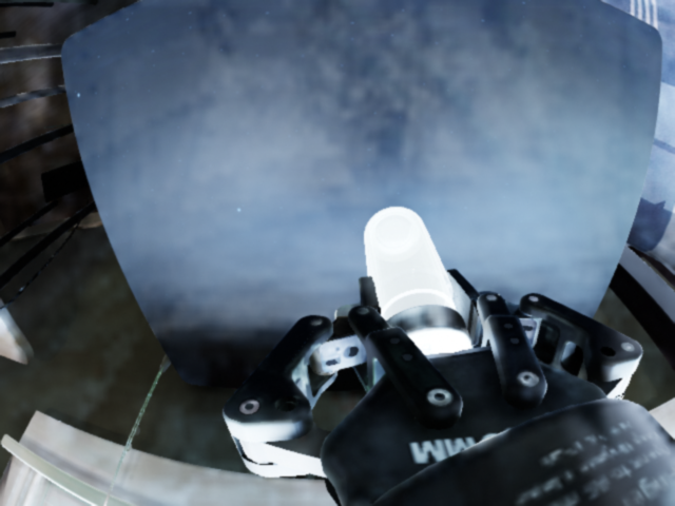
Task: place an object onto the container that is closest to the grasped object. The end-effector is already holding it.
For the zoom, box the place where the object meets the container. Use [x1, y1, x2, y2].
[340, 240, 490, 390]
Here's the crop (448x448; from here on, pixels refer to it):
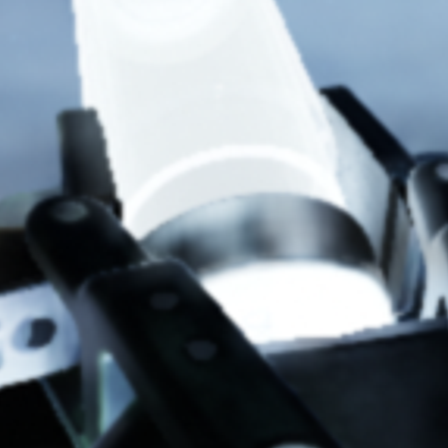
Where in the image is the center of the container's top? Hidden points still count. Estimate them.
(230, 239)
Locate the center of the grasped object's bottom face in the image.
(239, 285)
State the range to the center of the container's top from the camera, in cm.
15.1 cm
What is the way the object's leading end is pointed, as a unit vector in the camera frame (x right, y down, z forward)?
[-0.01, -0.60, 0.80]
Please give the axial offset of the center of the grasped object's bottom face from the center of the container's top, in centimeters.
0.42 cm
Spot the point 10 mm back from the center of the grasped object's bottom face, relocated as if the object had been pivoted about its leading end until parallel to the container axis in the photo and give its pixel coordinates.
(249, 332)
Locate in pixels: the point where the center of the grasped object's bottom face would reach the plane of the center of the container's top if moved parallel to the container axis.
(235, 266)
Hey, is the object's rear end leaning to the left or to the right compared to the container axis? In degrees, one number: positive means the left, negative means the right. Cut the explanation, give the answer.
-0.6
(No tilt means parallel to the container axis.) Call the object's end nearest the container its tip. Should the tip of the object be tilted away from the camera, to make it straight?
Yes
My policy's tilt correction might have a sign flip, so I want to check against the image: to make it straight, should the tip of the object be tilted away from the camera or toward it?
The tip should be tilted away from the camera.
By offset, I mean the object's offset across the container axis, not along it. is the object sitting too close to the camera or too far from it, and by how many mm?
too far from the camera, 6.5 mm
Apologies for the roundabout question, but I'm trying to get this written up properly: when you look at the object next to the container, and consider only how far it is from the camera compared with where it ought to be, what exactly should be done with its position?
Move it closer to the camera
